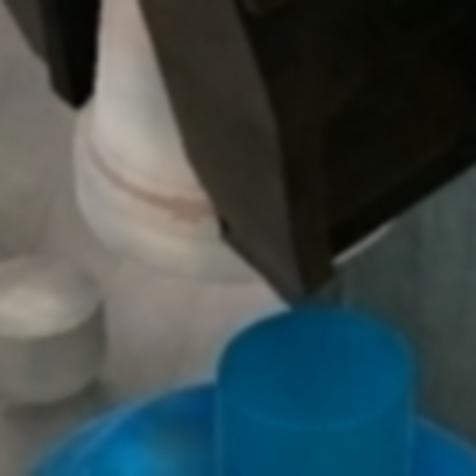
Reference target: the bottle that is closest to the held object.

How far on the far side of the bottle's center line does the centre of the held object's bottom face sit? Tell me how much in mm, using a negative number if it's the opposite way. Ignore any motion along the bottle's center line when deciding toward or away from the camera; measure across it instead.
1.0
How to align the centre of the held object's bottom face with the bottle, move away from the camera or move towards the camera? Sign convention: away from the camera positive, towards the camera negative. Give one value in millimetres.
-1.0
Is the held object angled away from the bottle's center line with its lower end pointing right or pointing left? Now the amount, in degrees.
1 degree right
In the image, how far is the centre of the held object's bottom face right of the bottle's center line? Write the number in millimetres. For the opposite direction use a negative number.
-5.9
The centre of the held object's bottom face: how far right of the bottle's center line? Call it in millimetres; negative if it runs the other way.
-5.9
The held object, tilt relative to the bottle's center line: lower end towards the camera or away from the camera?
Away
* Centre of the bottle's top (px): (315, 363)
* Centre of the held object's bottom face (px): (244, 184)
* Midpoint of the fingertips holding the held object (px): (293, 110)
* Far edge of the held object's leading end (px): (248, 89)
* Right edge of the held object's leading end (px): (408, 181)
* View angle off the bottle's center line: 53 degrees
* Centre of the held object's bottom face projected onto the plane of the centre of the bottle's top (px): (240, 355)
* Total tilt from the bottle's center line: 4 degrees
